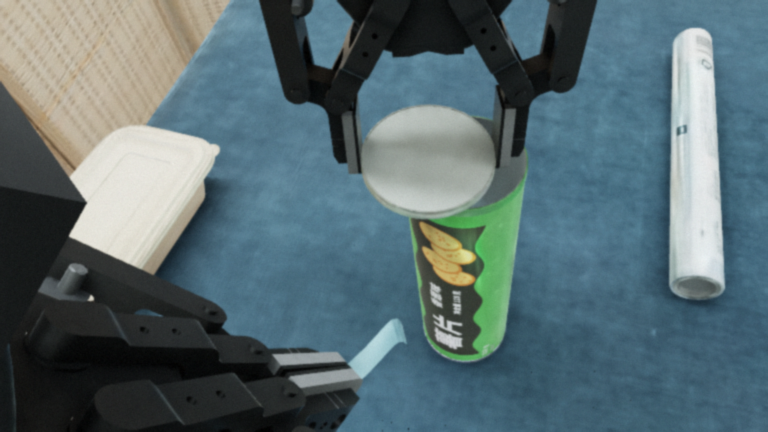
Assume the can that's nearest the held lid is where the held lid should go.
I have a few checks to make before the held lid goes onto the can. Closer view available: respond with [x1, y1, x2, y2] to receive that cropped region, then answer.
[290, 40, 620, 370]
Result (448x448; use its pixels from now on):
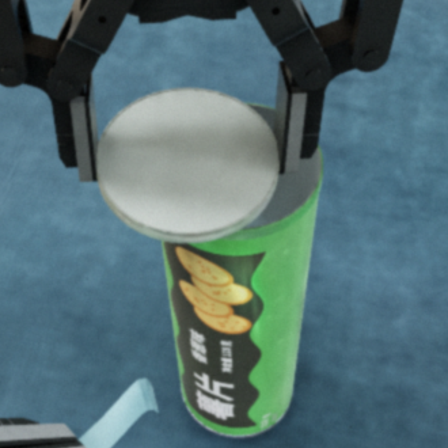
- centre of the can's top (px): [235, 162]
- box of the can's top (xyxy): [150, 101, 323, 230]
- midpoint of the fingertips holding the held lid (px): [186, 164]
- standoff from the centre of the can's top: 5.9 mm

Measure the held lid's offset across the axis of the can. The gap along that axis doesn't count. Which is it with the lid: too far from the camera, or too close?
Too close to the camera, 6.2 mm.
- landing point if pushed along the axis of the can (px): [187, 176]
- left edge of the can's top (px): [150, 166]
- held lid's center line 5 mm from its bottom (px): [186, 159]
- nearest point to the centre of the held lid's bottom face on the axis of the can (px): [235, 152]

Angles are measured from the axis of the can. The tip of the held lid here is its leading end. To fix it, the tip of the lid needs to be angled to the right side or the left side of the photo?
It needs to be angled to the right side.
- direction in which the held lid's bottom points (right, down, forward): [0.06, 0.52, 0.85]

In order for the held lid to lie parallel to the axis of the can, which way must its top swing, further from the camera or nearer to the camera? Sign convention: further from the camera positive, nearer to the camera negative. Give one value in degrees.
+5

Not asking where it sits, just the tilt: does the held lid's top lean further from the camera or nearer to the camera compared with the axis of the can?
nearer
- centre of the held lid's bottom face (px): [186, 166]
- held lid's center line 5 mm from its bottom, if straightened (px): [186, 158]
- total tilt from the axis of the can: 6 degrees
